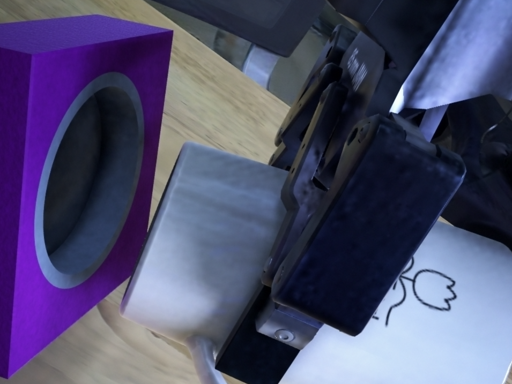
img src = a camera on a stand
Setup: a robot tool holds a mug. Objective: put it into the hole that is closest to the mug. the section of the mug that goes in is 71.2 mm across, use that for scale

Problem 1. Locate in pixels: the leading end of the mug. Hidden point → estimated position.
(151, 225)
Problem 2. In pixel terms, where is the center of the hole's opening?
(96, 181)
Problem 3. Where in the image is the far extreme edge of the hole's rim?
(130, 192)
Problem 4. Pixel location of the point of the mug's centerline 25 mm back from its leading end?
(214, 249)
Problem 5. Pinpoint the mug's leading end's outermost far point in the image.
(151, 221)
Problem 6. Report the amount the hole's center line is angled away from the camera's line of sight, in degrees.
66
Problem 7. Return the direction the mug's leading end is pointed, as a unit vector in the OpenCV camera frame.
[-0.92, -0.36, -0.12]
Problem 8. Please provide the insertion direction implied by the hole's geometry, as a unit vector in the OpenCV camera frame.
[-0.94, -0.24, 0.22]
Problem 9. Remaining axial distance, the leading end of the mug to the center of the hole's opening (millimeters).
27 mm
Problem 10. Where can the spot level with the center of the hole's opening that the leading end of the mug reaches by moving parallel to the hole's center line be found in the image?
(86, 208)
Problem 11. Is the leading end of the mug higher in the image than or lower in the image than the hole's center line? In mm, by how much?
11 mm lower
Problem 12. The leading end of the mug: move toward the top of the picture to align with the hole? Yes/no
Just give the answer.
yes
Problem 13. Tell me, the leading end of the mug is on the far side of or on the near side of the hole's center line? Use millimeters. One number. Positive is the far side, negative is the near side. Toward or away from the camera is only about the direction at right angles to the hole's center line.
-2
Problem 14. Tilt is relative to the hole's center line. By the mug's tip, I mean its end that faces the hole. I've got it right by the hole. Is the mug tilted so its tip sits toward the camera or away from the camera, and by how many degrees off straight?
Tip toward the camera, 21°
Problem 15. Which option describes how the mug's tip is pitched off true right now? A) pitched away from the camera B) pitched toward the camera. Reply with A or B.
B
